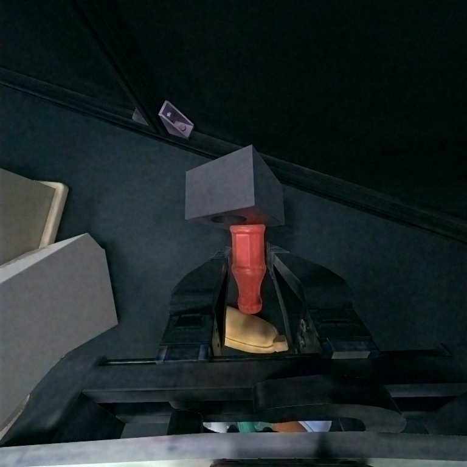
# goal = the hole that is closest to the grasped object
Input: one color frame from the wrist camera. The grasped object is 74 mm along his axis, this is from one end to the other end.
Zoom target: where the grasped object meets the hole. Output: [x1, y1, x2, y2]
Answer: [190, 190, 370, 370]
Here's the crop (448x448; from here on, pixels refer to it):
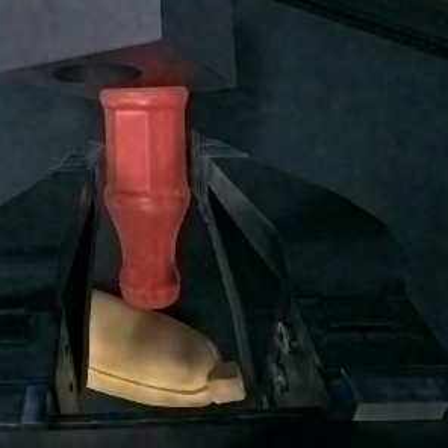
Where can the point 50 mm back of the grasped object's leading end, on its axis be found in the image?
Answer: (148, 229)
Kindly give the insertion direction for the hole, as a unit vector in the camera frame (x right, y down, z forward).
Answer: [-0.02, -0.99, 0.15]
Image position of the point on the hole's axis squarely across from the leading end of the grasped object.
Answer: (97, 89)
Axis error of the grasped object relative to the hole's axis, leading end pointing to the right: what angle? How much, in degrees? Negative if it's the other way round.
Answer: -0.6
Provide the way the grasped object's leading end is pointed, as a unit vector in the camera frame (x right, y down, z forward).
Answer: [-0.04, -1.00, -0.05]
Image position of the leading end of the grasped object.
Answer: (143, 87)
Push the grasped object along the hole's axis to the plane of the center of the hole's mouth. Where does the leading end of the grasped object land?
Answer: (142, 73)
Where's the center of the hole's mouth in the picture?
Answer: (96, 74)
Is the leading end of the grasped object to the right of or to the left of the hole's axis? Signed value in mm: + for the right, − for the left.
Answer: 16.1
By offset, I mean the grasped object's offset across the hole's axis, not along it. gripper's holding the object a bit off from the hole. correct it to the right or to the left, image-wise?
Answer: to the left
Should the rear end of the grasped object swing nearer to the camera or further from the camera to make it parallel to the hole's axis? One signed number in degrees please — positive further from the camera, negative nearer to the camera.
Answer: -11.7
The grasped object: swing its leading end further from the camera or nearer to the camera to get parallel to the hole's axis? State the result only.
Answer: Further
